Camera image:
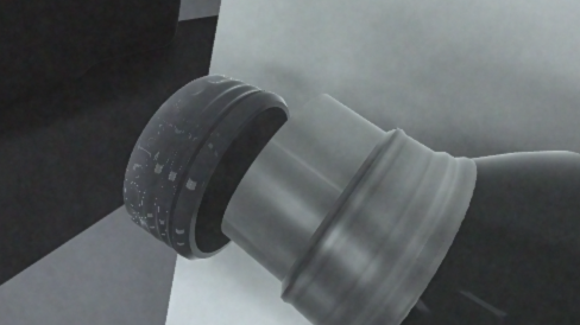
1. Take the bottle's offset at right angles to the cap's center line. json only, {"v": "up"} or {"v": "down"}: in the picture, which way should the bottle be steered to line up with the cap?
{"v": "down"}
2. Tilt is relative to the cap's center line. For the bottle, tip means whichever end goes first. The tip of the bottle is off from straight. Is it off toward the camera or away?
toward
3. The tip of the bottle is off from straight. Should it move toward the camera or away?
away
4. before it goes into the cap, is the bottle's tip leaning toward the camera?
yes
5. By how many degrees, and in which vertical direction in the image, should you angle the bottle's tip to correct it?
10° down
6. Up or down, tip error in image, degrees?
Up 10°
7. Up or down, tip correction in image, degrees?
Down 10°
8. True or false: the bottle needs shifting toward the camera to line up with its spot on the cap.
False
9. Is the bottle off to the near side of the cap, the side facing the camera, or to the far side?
near
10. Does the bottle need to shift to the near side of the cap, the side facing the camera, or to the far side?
far
